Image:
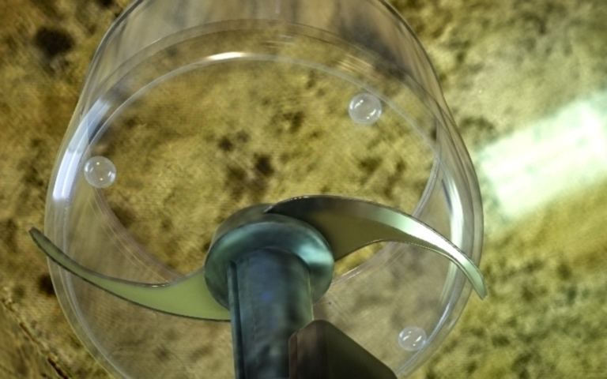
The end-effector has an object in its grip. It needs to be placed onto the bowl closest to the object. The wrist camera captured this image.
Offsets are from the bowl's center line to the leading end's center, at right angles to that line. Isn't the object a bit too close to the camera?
Yes

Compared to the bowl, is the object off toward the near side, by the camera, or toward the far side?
Toward the near side, 6.3 mm.

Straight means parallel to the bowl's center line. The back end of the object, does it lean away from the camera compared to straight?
Yes

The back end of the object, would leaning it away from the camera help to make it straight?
No
